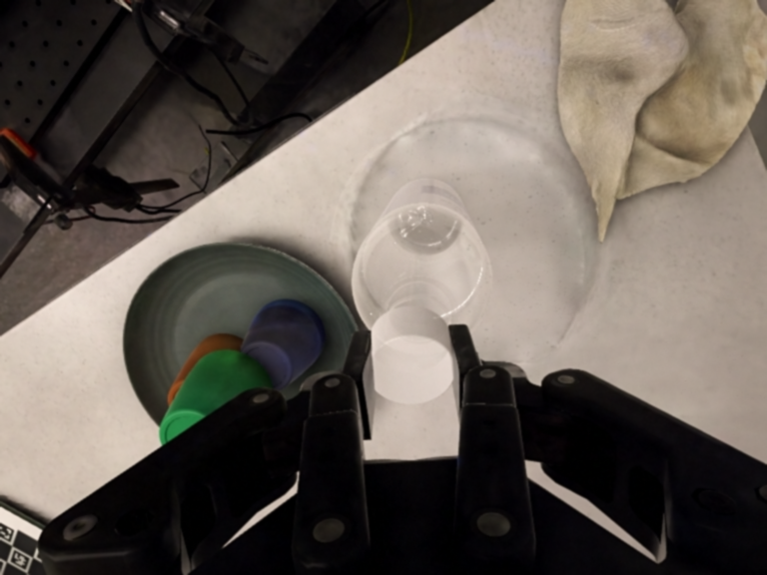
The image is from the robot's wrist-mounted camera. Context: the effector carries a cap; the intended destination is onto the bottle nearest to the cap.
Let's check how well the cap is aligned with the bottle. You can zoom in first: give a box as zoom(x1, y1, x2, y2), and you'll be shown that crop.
zoom(320, 220, 510, 410)
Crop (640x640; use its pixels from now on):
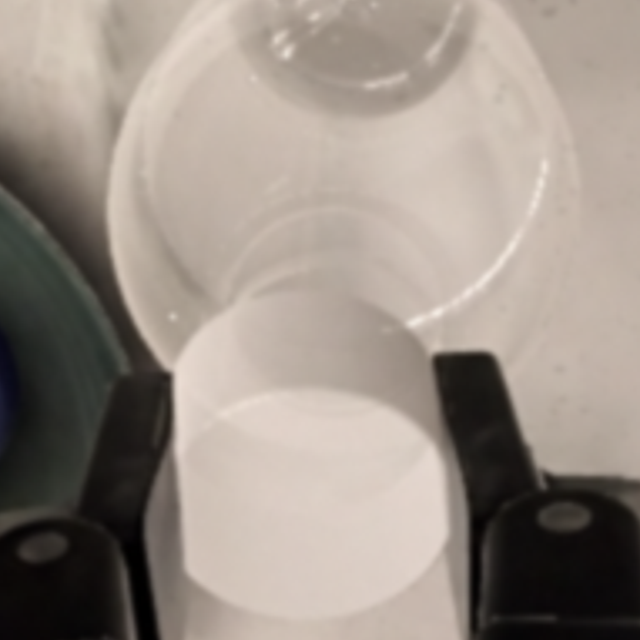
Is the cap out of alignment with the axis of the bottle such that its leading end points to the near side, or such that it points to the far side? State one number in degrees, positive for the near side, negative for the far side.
12.5
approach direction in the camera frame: [0.09, -0.29, 0.95]
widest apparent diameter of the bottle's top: 268 px
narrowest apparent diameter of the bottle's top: 250 px
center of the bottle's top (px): [333, 321]
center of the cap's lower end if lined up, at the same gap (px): [327, 407]
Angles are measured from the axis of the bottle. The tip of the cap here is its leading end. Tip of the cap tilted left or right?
Left
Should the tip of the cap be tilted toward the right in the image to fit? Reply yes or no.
yes
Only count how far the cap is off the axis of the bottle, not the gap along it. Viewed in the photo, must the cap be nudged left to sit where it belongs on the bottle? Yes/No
No
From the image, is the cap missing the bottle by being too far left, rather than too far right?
Yes
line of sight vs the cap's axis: 35.9 degrees
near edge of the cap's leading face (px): [316, 290]
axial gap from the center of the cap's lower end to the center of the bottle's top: 27 mm
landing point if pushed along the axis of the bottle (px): [313, 320]
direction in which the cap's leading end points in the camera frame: [0.02, -0.49, 0.87]
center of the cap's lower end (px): [303, 406]
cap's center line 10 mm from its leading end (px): [306, 463]
